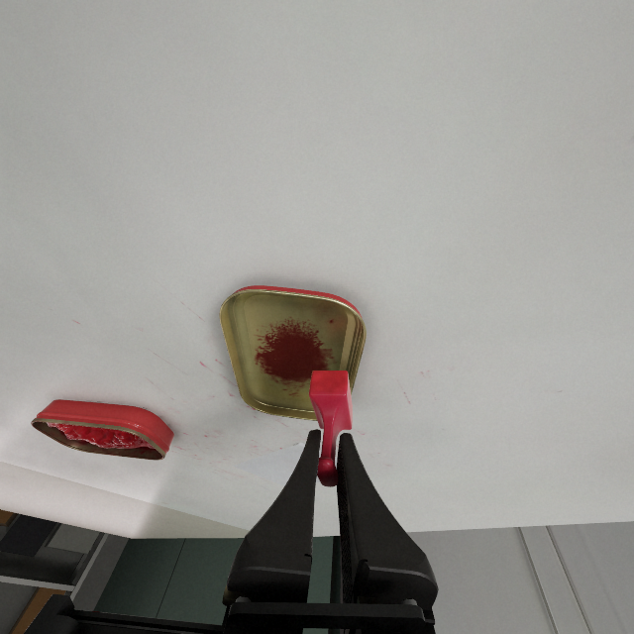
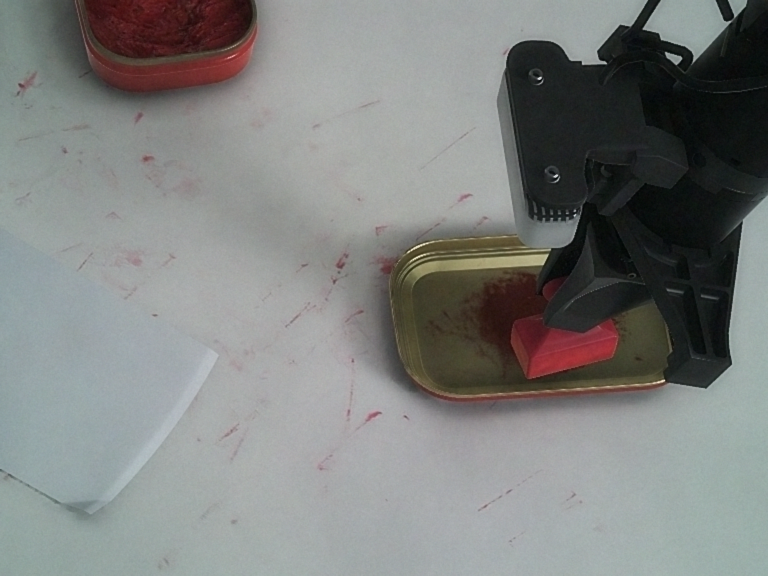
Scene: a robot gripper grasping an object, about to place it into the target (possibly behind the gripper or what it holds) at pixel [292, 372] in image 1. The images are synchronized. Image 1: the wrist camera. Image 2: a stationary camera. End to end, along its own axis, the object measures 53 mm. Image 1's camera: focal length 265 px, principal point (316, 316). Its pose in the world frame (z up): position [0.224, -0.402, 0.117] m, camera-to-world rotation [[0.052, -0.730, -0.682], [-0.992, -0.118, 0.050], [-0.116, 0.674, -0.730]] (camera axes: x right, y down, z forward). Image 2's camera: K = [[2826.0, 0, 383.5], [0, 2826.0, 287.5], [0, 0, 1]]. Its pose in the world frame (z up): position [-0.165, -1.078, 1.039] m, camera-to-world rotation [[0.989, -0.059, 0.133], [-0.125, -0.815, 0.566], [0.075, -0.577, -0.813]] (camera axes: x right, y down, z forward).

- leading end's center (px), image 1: (333, 389)
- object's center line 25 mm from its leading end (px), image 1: (330, 427)
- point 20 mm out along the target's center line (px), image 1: (286, 398)
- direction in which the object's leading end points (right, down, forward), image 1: [0.11, -0.68, 0.73]
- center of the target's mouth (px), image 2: (542, 310)
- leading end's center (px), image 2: (561, 349)
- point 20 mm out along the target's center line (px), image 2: (548, 284)
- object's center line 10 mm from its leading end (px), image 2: (564, 336)
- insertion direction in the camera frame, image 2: [-0.07, 0.58, 0.81]
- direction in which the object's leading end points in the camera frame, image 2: [-0.07, 0.57, 0.82]
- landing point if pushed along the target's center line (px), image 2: (558, 363)
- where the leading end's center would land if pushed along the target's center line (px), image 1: (334, 375)
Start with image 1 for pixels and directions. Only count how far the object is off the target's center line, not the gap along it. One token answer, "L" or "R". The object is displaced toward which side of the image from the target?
R
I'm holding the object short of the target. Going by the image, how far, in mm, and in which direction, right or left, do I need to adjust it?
29 mm, left
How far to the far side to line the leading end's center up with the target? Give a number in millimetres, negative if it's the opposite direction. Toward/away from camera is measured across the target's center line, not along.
4
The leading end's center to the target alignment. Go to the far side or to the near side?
far side
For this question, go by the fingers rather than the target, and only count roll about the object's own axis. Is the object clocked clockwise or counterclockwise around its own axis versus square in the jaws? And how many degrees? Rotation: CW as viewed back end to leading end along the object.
12° counterclockwise
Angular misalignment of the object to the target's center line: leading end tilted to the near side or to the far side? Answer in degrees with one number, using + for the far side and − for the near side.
0
